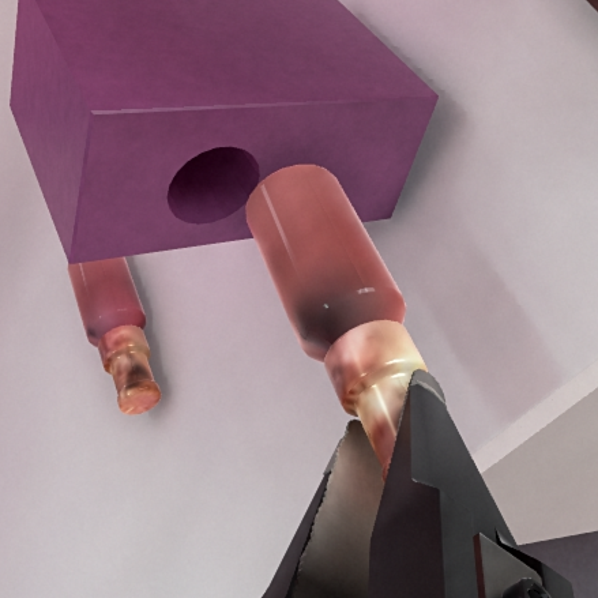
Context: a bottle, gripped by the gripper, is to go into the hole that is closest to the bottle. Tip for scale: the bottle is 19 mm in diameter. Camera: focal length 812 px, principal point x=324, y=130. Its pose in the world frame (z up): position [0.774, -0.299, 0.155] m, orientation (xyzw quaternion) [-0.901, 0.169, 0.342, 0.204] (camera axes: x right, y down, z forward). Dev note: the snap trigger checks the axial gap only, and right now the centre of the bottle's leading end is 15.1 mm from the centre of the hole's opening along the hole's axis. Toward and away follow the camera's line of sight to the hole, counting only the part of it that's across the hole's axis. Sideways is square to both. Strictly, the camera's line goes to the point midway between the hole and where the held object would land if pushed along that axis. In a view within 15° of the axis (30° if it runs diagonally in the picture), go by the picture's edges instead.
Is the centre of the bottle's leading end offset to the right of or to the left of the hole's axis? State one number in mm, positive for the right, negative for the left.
11
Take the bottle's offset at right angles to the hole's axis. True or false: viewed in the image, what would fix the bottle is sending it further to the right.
False
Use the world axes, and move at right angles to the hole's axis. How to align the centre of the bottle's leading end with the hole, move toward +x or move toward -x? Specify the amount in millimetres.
-x, 10 mm
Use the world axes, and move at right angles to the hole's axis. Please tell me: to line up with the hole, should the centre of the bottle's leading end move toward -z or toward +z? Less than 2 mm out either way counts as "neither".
+z
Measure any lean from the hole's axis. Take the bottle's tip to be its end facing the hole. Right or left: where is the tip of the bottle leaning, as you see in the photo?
right
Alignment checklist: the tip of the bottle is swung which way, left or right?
right
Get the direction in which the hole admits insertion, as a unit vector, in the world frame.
[-0.45, 0.89, 0.00]
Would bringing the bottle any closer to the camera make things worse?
Yes
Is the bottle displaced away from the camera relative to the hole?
No
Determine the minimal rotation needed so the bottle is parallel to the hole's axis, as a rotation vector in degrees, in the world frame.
[3, 1, 6]
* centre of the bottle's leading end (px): x=289, y=196
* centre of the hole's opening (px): x=214, y=186
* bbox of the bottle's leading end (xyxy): [243, 160, 334, 229]
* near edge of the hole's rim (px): x=193, y=156
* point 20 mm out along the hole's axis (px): x=254, y=251
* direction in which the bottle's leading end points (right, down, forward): [-0.36, -0.63, 0.68]
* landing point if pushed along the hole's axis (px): x=257, y=150
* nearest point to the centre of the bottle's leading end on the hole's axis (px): x=244, y=234
